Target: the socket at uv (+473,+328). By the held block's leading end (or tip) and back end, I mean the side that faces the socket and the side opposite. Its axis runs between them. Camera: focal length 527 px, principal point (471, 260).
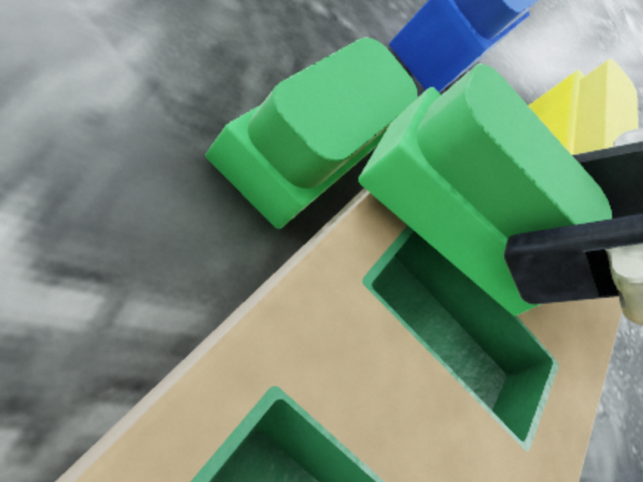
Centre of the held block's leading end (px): (454, 220)
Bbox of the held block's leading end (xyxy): [356, 120, 527, 318]
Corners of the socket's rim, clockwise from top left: (425, 217), (553, 361), (524, 444), (369, 285)
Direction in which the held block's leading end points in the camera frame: [-0.70, 0.40, 0.59]
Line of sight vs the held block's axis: 55°
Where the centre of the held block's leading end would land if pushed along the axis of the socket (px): (446, 225)
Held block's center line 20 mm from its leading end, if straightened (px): (501, 191)
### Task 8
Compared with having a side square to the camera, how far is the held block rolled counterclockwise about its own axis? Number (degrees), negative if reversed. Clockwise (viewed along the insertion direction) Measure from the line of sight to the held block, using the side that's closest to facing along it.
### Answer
25
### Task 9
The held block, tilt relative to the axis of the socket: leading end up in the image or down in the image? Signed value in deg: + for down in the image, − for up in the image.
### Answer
1
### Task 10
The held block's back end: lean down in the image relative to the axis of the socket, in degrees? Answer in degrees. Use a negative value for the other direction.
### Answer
-1
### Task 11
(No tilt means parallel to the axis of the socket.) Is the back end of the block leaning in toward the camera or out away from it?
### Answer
away
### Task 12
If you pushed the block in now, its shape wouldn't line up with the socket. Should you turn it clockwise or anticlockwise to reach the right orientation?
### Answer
Turn it clockwise.
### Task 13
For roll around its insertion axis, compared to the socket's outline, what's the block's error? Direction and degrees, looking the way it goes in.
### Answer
Counterclockwise 11°
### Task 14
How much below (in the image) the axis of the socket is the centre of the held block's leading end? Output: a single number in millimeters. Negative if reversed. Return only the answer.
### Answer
-31.1
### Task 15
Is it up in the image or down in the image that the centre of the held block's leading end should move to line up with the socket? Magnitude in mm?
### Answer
31.1 mm down
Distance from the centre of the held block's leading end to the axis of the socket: 32.7 mm
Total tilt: 5°
